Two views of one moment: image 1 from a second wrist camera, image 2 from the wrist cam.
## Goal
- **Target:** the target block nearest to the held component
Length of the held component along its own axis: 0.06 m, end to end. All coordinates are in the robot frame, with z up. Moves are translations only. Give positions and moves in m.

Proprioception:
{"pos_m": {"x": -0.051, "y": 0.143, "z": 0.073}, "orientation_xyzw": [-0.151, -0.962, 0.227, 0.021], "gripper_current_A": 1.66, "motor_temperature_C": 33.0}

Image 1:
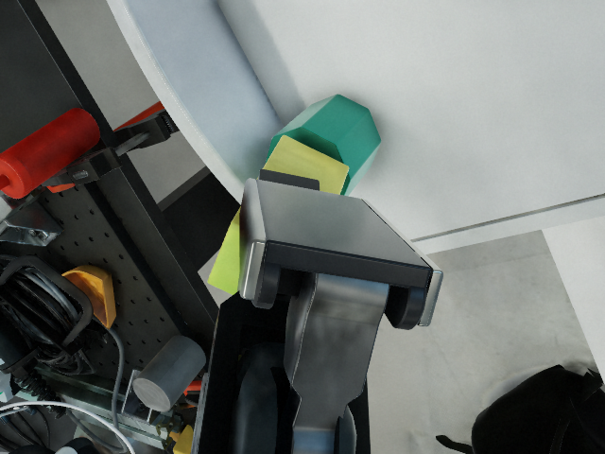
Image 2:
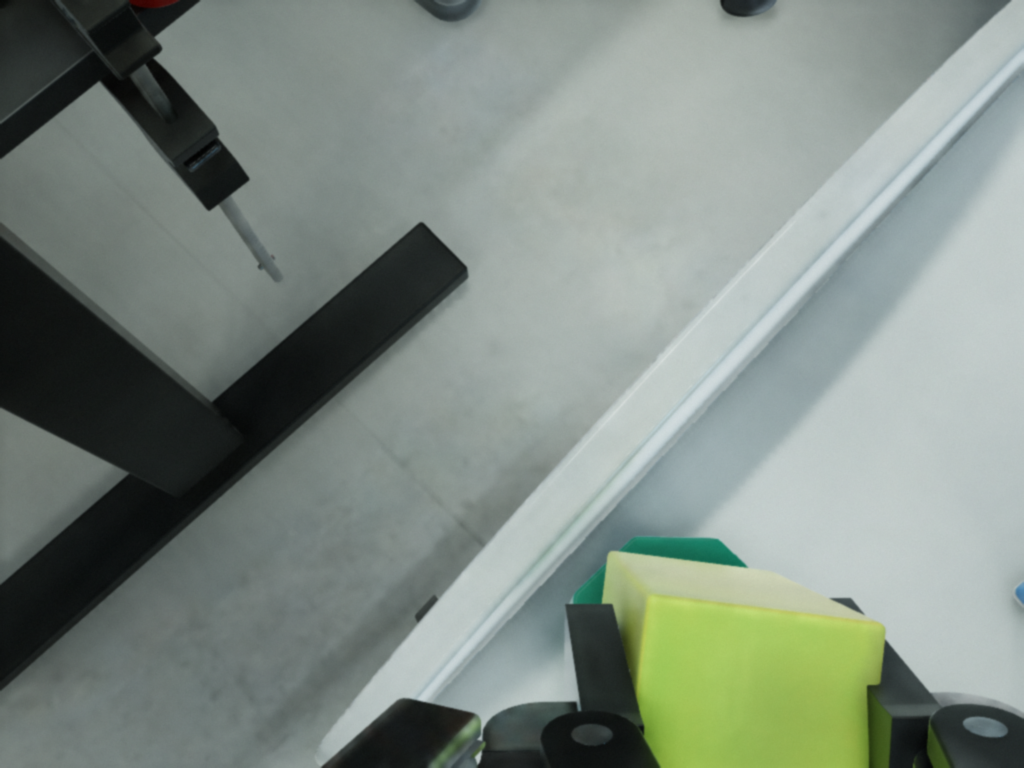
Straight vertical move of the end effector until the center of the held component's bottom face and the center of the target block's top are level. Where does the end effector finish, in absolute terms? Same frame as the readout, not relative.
{"x": -0.051, "y": 0.143, "z": 0.069}
